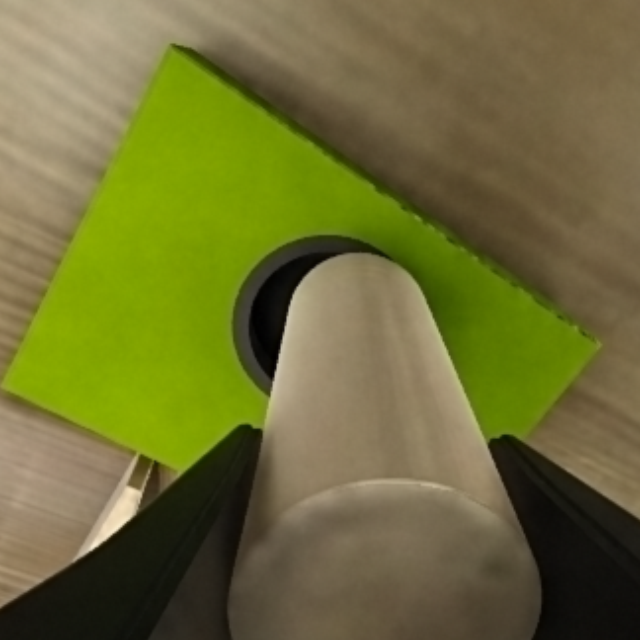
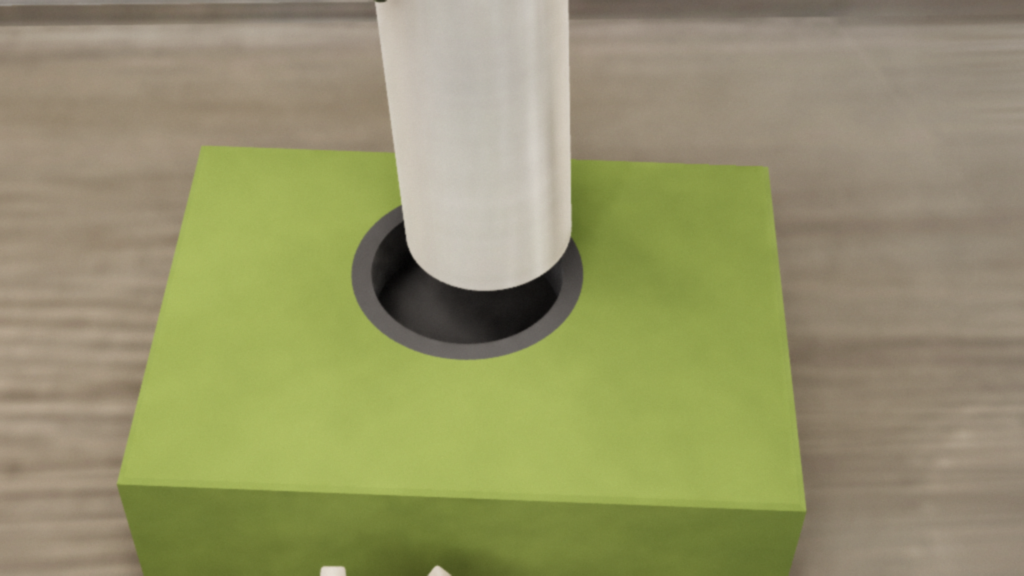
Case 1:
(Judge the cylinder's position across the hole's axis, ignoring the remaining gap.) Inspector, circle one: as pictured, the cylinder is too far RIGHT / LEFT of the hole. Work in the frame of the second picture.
Right
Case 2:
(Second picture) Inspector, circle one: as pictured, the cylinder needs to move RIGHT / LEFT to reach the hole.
Left
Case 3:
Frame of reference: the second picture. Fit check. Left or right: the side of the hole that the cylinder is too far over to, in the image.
Right
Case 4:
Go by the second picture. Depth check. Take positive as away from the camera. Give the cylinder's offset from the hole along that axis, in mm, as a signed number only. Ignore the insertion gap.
+5.8
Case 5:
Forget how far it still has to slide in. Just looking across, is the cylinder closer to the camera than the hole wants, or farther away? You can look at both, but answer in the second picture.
farther away
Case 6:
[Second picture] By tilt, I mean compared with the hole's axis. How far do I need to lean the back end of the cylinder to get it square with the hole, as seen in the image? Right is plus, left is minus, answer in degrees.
3°
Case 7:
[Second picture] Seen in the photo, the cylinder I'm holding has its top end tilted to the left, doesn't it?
Yes
